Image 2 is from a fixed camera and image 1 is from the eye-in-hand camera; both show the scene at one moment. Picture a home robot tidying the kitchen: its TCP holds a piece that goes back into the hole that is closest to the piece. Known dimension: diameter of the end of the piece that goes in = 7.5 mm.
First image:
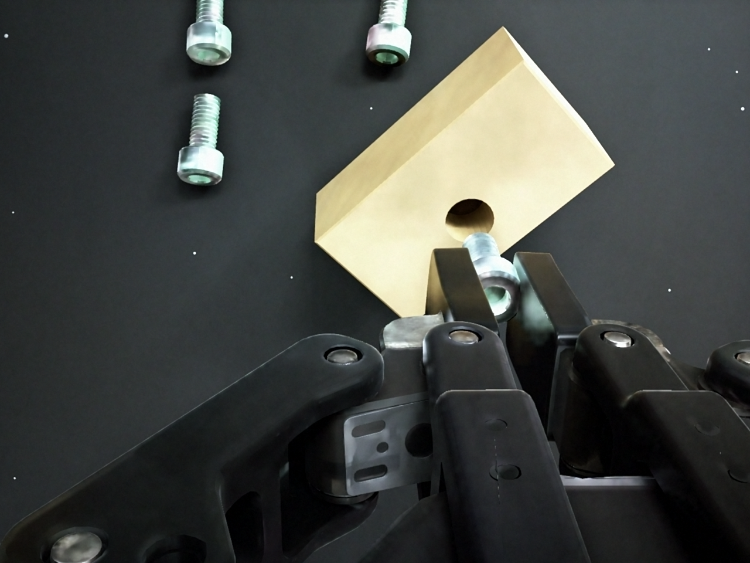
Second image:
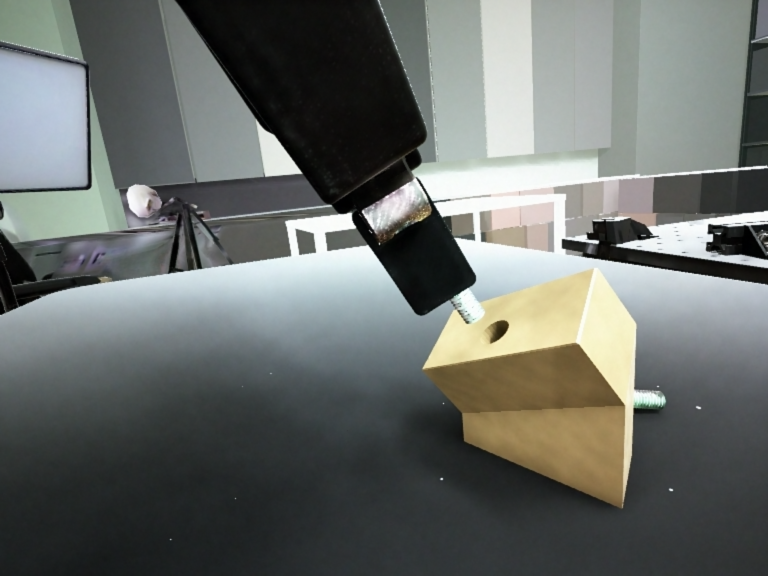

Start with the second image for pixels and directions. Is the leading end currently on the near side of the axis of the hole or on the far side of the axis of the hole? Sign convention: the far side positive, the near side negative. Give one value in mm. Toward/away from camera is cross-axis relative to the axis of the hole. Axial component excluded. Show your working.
The second image: leading end at (474, 316), hole at (494, 332)
The first image: leading end at (479, 248), hole at (469, 220)
Let g be the gap along the axis, d the offset away from the second image's camera, and s the offset to the right in the second image
s ≈ -1.7 mm
In the second image it looks 7.8 mm out along the axis: 0.87 g + 0.5 d = 7.8
In the first image it looks 0.3 mm across the axis (right is positive): -0.93 d + 0.37 s = 0.3
Solving: g = 9.5 mm, d = -1.0 mm
So: -1.0
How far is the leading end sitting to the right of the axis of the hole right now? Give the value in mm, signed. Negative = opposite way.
-1.7
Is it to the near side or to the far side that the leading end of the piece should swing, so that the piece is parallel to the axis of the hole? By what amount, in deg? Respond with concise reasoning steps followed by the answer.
Leading end at (474, 316)
10 mm back along its center line: (458, 293)
If it were straight, that would be at (456, 295)
The difference has a component of 0.5 px to the far side
At about 1.21 px/mm, that's 0.5 / 1.21 = 0.4 mm
Its tail end leans asin(0.4 / 10) = 2° that way, so its leading end points to the near side
So: Far side, 2°
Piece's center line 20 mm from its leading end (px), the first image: (491, 291)
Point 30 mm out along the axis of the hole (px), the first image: (490, 291)
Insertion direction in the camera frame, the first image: [-0.04, -0.53, 0.85]
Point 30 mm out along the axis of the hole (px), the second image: (441, 267)
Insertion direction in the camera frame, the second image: [0.64, 0.72, 0.27]
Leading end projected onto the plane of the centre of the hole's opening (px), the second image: (491, 336)
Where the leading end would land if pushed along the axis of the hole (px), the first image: (473, 227)
